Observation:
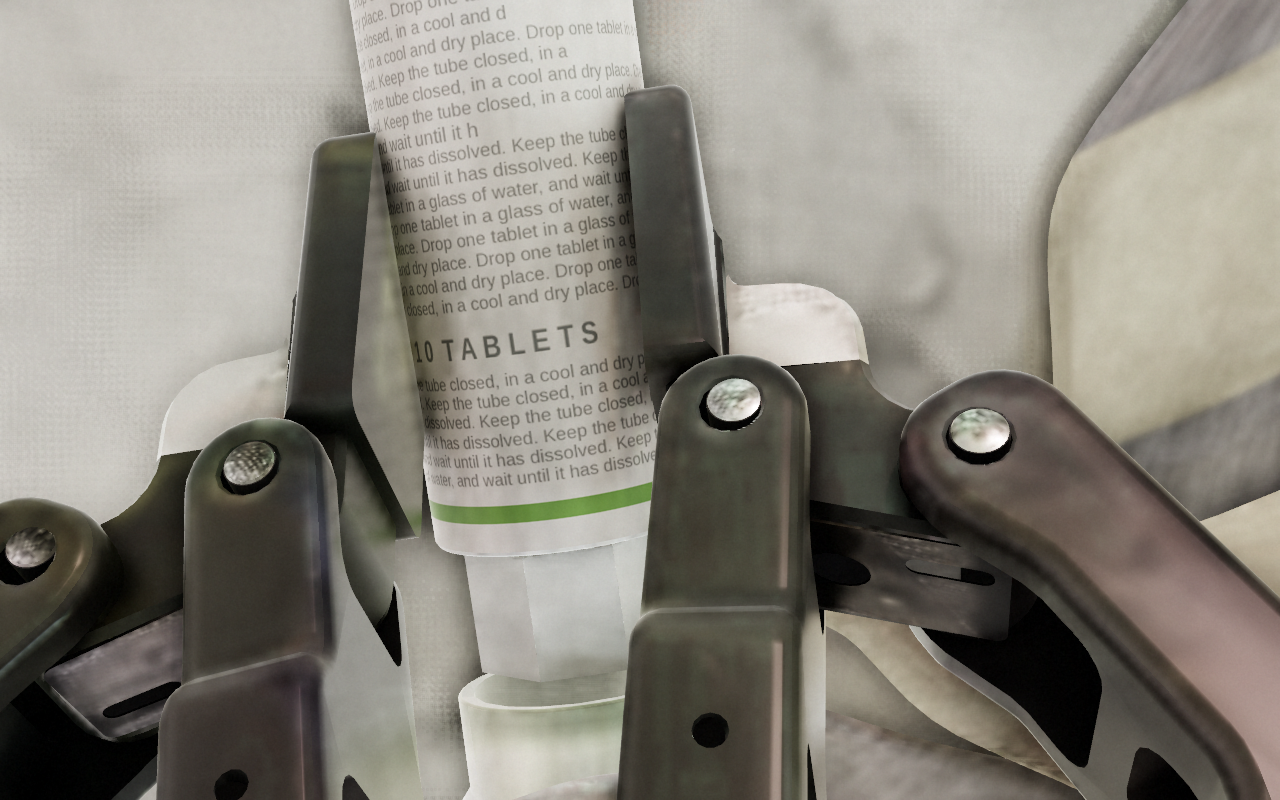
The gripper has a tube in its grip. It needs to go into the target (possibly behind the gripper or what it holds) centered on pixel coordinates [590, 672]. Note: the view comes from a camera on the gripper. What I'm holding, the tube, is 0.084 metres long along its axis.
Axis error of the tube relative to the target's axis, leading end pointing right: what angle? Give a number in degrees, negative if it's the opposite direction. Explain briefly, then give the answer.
Leading end at [586, 646]
50 mm back along its center line: [518, 185]
If it were straight, that would be at [517, 188]
The difference has a component of 1.4 px right
At about 9.48 px/mm, that's 1.4 / 9.48 = 0.1 mm
Its tail end leans asin(0.1 / 50) = 0° that way
Final answer: 0

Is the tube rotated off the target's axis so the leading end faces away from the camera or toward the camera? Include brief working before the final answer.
If it were straight, the tube would be seen about 78° from end-on
It's seen about 74° from end-on
Its tail end leans 78 - 74 = 4° toward the camera, so its leading end points away from the camera
Final answer: away

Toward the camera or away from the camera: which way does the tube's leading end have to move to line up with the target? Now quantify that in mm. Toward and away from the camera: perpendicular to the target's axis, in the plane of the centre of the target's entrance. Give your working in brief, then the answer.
Leading end at [586, 646], target at [590, 672]
Gap along the axis ≈ 2.4 mm
Pushed straight in, it lands at [589, 668]
Its miss has a component of 4.9 px away from the camera
Scale that way ≈ 2.07 px/mm
Offset = 4.9 / 2.07 = 2.4 mm
Final answer: toward, 2.4 mm

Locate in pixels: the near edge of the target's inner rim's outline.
[595, 701]

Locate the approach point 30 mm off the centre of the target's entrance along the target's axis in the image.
[549, 396]

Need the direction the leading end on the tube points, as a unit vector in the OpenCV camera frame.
[0.14, 0.98, 0.13]

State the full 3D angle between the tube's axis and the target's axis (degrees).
5°
